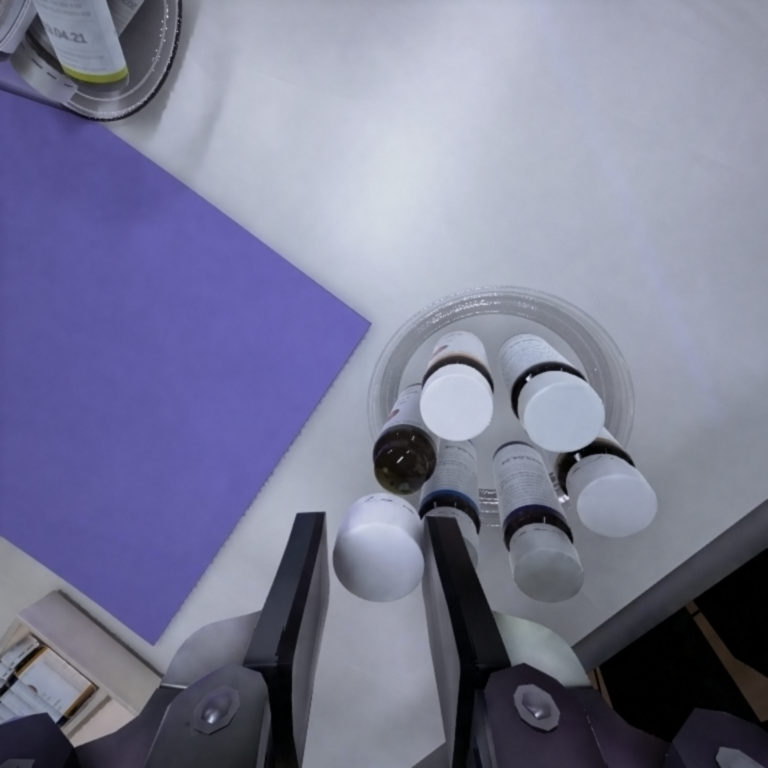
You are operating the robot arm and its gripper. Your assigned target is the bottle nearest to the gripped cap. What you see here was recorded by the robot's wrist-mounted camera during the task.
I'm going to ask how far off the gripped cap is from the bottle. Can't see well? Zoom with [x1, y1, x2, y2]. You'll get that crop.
[280, 450, 500, 670]
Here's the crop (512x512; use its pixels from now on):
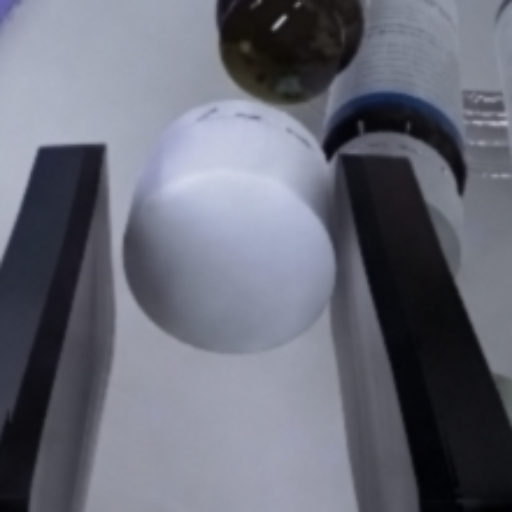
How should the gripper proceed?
Swing the gripped cap's rear end 7° to the left and 5° further from the camera, pivoting on its leading end. Move the gripped cap 1.9 mm further from the camera. Then slide it straight on.
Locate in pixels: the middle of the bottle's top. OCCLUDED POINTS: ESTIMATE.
[278, 51]
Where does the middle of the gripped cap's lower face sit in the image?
[238, 181]
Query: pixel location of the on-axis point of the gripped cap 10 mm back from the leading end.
[231, 242]
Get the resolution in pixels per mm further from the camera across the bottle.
5.9
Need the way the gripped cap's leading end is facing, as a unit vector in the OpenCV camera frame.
[0.07, -0.25, 0.97]
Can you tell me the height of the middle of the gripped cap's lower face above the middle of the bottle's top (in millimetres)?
31.4
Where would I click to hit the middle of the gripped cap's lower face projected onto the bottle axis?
[233, 193]
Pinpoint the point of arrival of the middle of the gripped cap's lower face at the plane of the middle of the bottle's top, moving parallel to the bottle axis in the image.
[282, 41]
